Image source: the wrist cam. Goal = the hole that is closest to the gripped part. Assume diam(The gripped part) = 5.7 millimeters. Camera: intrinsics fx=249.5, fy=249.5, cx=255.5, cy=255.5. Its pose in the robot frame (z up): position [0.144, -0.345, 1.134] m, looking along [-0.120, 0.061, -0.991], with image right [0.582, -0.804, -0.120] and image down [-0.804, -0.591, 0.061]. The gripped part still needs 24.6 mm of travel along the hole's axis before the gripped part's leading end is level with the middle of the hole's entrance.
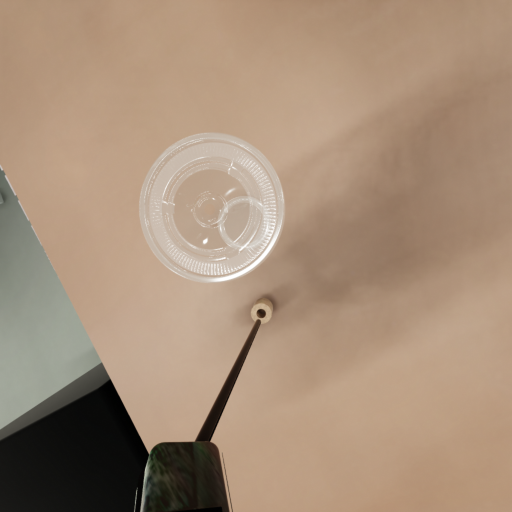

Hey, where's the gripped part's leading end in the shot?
(258, 321)
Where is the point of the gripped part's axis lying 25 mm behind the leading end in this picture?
(254, 329)
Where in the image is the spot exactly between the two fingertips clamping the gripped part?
(172, 469)
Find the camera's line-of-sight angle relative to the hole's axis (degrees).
17.5
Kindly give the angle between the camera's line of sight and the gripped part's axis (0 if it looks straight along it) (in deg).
18.7
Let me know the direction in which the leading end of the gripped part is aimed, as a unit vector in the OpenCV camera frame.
[0.15, -0.04, 0.99]
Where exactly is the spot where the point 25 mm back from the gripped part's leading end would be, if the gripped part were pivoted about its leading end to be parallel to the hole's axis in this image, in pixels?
(255, 330)
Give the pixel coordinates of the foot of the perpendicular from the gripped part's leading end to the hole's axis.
(258, 320)
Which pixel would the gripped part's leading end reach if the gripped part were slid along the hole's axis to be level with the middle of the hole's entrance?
(260, 315)
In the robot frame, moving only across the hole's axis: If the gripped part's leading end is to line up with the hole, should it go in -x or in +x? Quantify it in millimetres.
1.6 mm +x
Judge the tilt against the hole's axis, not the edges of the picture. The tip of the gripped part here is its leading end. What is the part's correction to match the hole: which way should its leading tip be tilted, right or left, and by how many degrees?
Left, 2.1 degrees
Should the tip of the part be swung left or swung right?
It should be swung left.
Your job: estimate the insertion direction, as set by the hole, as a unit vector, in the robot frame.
[0.00, 0.00, -1.00]
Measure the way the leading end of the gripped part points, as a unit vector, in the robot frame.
[0.00, -0.04, -1.00]
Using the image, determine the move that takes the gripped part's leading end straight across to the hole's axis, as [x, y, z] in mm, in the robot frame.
[1.6, 0.6, 0.0]
